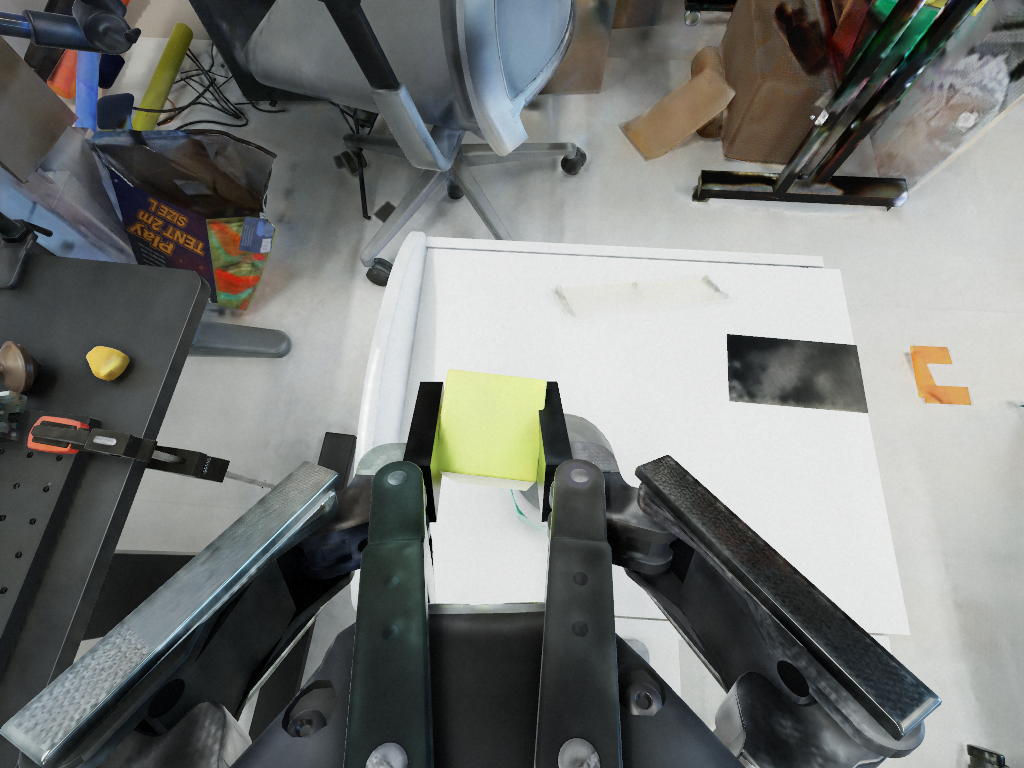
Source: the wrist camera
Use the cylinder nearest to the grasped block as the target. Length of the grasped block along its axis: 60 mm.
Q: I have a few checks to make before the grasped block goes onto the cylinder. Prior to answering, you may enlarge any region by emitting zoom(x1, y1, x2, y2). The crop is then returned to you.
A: zoom(290, 230, 720, 660)
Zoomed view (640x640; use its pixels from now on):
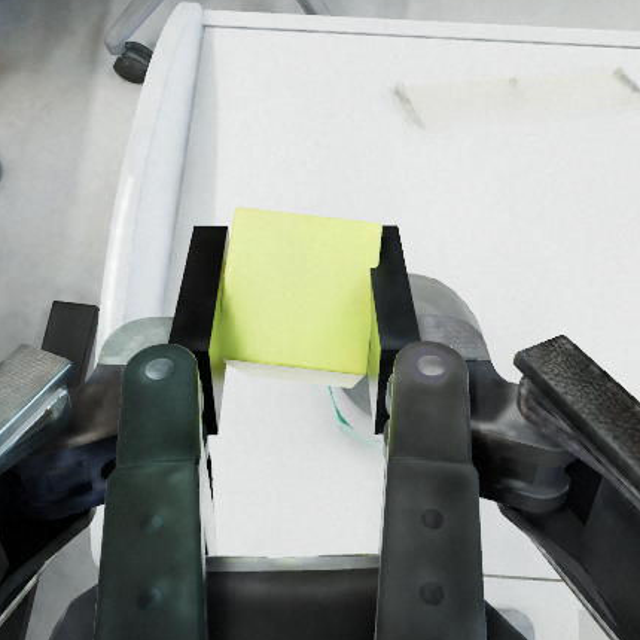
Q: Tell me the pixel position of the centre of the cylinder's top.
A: (406, 350)
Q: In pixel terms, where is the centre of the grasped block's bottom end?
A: (305, 326)
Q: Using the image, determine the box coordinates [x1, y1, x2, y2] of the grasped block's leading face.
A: [243, 267, 364, 388]
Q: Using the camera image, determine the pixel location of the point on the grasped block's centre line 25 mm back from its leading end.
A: (303, 313)
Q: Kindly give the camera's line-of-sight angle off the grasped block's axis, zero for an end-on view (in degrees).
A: 7
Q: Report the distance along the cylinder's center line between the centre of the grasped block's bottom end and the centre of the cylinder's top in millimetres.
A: Unclear when looking along the axis: about 0 to 16 mm. A look from the side would settle it.
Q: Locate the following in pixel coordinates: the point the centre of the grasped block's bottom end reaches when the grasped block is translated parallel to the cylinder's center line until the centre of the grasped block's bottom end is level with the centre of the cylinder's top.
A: (306, 333)
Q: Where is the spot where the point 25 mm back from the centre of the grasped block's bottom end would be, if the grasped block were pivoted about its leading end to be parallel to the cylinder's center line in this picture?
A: (301, 303)
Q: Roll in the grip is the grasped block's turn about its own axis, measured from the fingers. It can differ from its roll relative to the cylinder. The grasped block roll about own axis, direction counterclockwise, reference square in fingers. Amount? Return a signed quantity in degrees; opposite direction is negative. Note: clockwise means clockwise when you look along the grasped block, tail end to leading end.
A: -7
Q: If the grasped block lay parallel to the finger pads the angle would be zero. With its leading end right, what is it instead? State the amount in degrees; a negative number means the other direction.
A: 1
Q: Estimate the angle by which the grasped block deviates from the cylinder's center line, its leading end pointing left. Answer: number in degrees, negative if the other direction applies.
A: 1
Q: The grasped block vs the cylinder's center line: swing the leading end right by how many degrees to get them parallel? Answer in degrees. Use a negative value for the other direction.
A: 1
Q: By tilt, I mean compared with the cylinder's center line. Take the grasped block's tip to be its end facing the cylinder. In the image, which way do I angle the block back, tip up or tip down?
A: Tip down
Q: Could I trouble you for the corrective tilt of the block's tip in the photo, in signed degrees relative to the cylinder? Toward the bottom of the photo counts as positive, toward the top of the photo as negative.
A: +5°
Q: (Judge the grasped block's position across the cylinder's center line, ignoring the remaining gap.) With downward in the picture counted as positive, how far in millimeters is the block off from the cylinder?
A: -4.7 mm
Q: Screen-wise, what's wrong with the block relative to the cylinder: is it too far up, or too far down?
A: It's too far up on the screen.
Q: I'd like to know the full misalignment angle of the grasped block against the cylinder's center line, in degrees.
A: 6
